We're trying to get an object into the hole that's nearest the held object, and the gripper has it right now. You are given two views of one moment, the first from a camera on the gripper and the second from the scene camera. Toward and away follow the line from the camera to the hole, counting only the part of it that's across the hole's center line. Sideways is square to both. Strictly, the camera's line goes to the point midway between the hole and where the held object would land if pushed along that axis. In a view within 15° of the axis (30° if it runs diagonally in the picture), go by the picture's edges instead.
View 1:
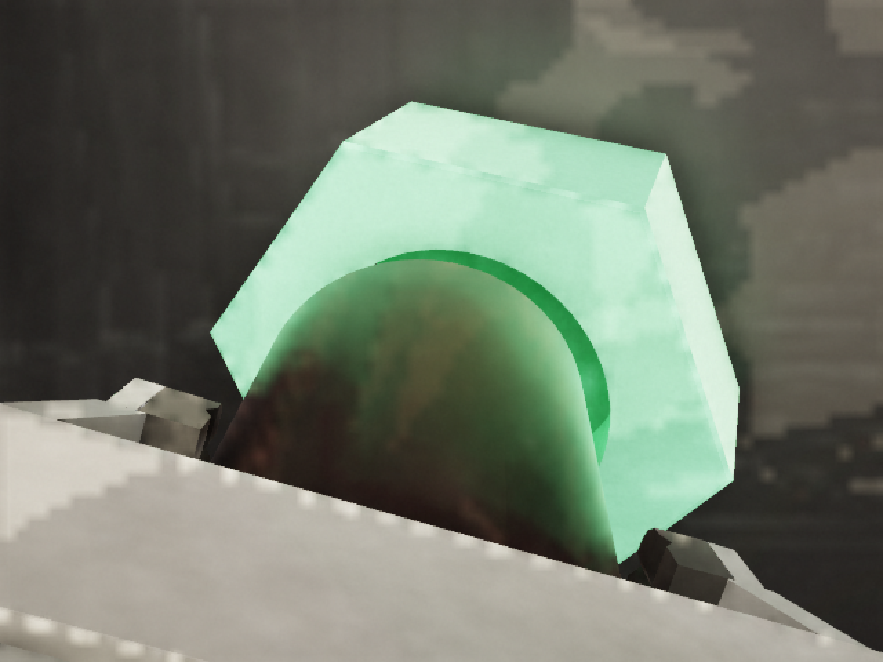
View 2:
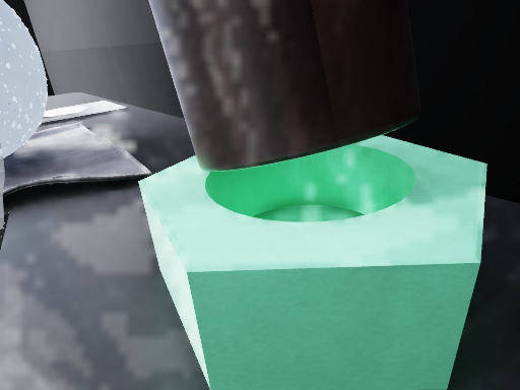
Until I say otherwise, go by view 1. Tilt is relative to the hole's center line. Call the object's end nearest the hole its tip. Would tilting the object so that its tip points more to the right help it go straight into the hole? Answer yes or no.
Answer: yes
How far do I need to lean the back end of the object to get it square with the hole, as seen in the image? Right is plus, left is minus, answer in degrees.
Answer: -13°
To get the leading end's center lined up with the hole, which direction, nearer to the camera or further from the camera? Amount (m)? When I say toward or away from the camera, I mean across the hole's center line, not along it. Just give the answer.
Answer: Further, 0.002 m
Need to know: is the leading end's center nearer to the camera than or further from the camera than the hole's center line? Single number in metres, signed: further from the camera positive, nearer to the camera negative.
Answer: -0.002
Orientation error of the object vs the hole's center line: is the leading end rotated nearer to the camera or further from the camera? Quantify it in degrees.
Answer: Further, 9 degrees
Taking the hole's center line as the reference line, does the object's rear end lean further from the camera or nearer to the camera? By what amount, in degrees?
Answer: Nearer, 9 degrees
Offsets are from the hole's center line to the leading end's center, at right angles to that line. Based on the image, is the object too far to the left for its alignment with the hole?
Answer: Yes
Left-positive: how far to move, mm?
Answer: -5 mm
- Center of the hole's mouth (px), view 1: (453, 402)
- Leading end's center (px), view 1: (420, 416)
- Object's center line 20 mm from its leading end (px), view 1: (414, 459)
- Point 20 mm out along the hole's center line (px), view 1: (428, 441)
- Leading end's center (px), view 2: (305, 140)
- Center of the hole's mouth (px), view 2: (306, 171)
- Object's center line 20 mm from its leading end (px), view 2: (294, 88)
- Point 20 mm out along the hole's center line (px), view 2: (306, 124)
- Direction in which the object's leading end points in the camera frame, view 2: [0.25, 0.94, 0.23]
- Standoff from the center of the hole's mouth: 0.015 m
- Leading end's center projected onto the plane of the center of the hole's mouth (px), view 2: (306, 176)
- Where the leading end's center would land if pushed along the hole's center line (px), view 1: (439, 387)
